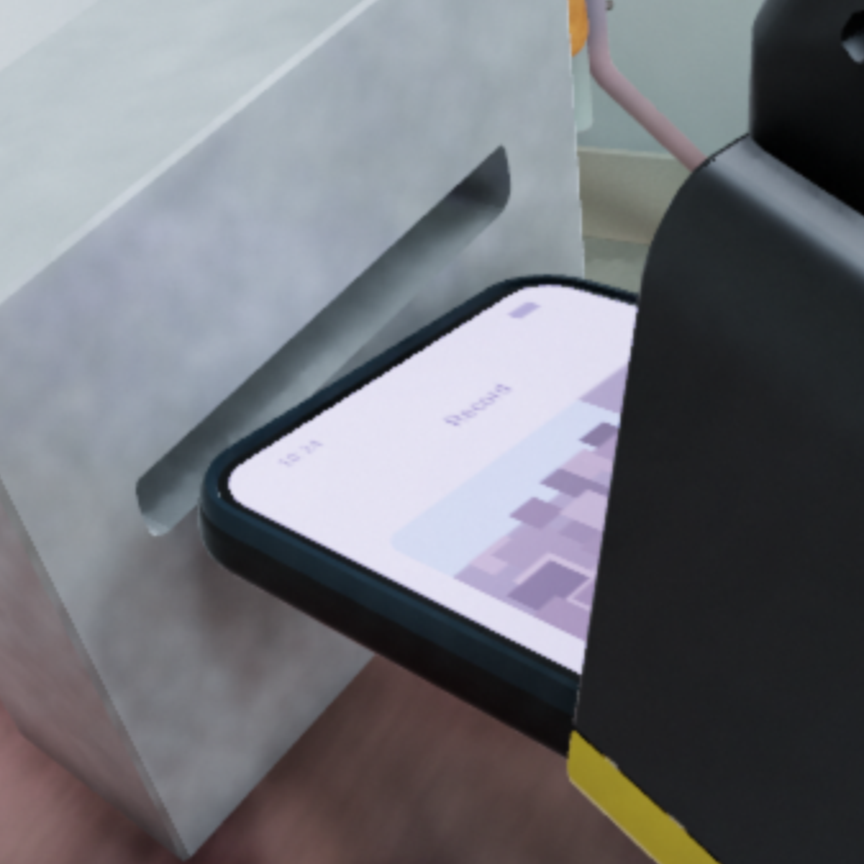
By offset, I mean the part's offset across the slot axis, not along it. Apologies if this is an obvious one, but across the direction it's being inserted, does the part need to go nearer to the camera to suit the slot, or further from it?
nearer
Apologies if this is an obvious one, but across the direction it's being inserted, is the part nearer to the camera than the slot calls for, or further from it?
further
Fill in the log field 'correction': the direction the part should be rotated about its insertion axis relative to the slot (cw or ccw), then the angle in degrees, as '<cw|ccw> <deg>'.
ccw 14
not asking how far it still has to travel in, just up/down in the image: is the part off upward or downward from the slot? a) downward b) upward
a
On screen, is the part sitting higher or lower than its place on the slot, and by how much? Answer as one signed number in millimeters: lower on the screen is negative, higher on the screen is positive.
-6.1 mm
